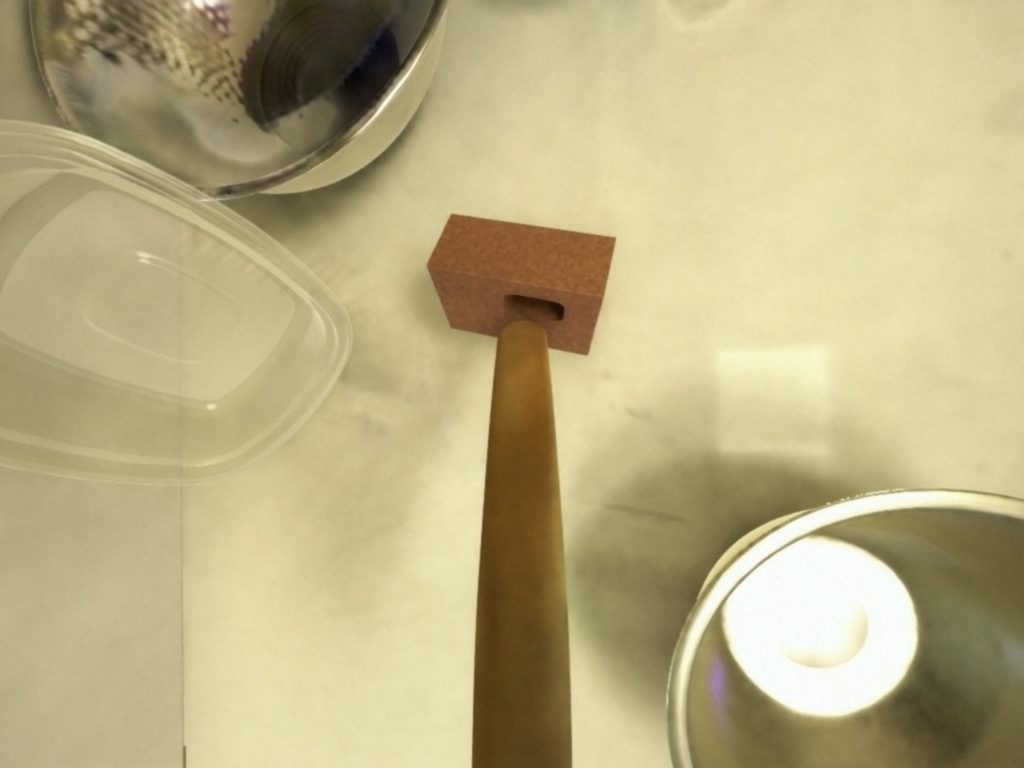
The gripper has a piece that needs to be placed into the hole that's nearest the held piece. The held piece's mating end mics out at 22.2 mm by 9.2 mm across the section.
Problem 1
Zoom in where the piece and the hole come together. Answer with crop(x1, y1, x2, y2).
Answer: crop(330, 240, 610, 520)
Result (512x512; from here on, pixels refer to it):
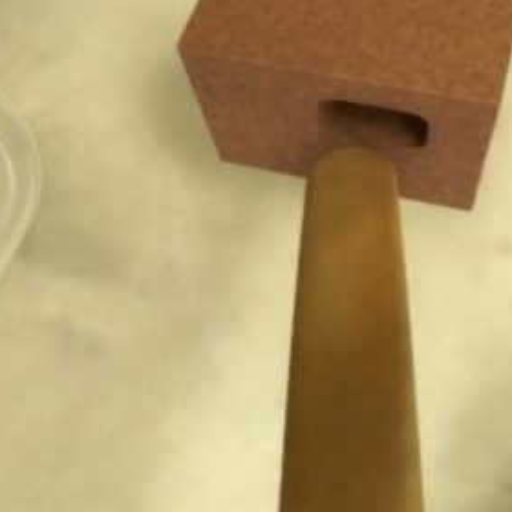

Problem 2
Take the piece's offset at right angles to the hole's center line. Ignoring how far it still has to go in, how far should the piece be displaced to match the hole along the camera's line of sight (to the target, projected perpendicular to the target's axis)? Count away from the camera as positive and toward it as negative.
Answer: -6.1 mm

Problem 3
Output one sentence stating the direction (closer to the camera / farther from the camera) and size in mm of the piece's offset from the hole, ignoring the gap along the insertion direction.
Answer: The piece is 6.1 mm farther from the camera.

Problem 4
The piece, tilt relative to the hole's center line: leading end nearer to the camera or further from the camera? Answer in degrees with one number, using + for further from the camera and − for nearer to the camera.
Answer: 14

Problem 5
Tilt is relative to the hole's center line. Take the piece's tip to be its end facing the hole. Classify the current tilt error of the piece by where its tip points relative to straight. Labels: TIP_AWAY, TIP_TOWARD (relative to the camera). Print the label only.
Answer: TIP_AWAY

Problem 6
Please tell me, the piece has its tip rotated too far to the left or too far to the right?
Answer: Too far to the left.

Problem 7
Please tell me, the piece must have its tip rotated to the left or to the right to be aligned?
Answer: To the right.

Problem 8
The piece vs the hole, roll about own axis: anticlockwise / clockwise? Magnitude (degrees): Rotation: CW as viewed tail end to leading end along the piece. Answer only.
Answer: Anticlockwise, 2 degrees
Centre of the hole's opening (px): (372, 124)
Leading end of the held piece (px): (351, 161)
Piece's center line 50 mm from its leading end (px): (351, 341)
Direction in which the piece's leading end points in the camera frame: [0.02, -0.81, 0.59]
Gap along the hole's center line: 7.7 mm
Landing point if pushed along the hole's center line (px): (359, 135)
